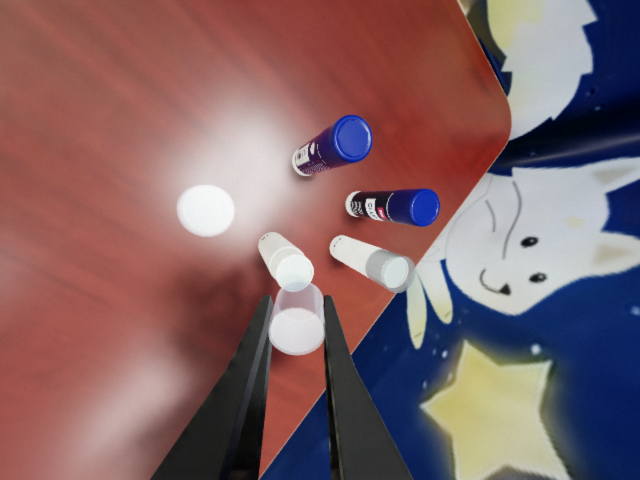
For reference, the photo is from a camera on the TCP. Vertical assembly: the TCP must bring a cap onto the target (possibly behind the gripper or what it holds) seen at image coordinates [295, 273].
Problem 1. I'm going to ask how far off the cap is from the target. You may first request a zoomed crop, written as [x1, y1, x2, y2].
[220, 230, 350, 360]
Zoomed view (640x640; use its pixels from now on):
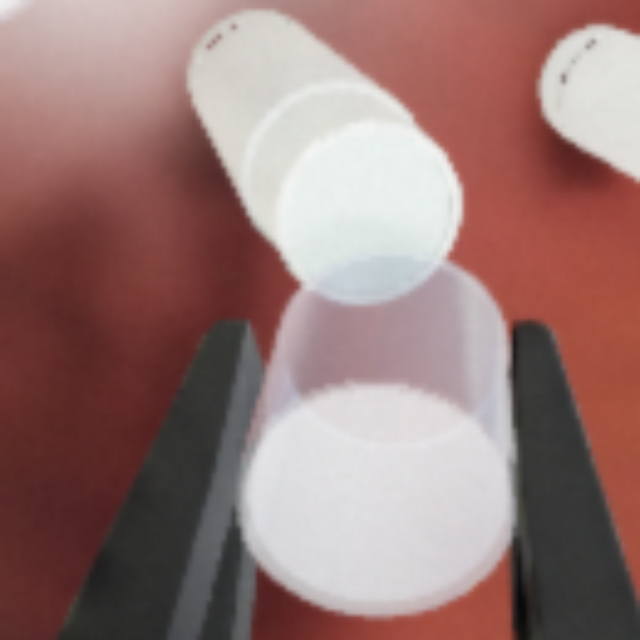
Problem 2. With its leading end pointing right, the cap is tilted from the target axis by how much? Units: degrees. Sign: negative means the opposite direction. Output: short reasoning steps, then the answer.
Leading end at [393, 352]
20 mm back along its center line: [381, 471]
If it were straight, that would be at [449, 440]
The difference has a component of 66.4 px left
At about 10.66 px/mm, that's 66.4 / 10.66 = 6.2 mm
Its rear end leans asin(6.2 / 20) = 18° that way, so its leading end points right
Final answer: 18
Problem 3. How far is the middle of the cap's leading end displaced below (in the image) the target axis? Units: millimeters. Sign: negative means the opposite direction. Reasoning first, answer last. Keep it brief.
Leading end at [393, 352], target at [371, 215]
Gap along the axis ≈ 13.8 mm
Pushed straight on, it lands at [363, 306]
Its miss has a component of 89.6 px toward the bottom of the picture
Scale that way ≈ 8.1 px/mm
Offset = 89.6 / 8.1 = 11.1 mm
Final answer: 11.1
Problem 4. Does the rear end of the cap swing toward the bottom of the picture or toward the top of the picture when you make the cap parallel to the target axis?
Up
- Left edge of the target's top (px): [275, 225]
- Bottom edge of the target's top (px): [373, 306]
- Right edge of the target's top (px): [462, 205]
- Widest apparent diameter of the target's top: 195 px
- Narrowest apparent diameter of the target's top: 177 px
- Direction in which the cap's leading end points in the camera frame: [-0.02, -0.30, 0.95]
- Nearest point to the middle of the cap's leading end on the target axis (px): [403, 253]
